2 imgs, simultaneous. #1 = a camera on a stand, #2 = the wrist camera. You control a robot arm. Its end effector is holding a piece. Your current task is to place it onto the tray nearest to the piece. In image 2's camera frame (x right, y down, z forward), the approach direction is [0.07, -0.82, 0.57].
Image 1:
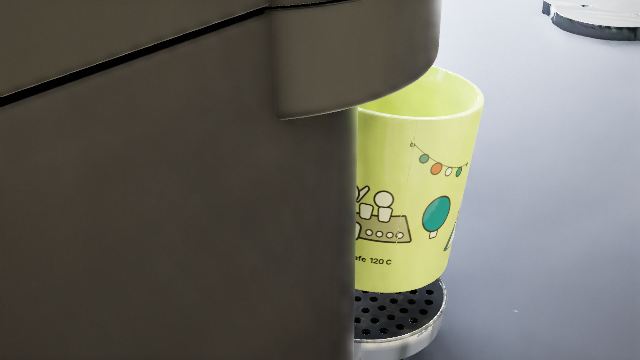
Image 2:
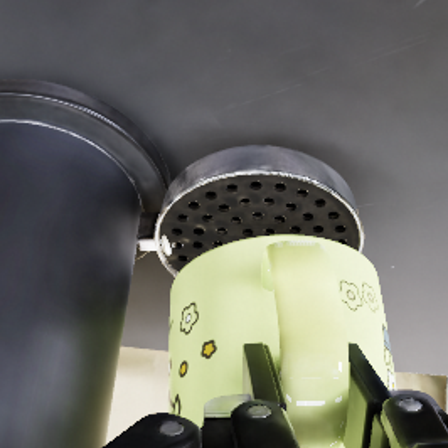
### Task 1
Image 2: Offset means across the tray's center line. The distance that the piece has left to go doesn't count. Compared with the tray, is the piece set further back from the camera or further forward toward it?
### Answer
Further forward
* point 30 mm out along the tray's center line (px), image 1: [363, 247]
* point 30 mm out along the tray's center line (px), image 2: [248, 306]
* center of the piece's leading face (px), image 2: [274, 291]

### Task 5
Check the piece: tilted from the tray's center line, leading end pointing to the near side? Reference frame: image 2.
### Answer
yes

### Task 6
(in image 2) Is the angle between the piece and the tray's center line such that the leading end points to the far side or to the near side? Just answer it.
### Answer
near side
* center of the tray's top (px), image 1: [362, 292]
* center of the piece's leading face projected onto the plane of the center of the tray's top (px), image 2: [274, 245]
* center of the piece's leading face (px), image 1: [371, 247]
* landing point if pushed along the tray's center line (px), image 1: [370, 282]
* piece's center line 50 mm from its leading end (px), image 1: [384, 167]
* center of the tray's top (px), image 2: [250, 246]
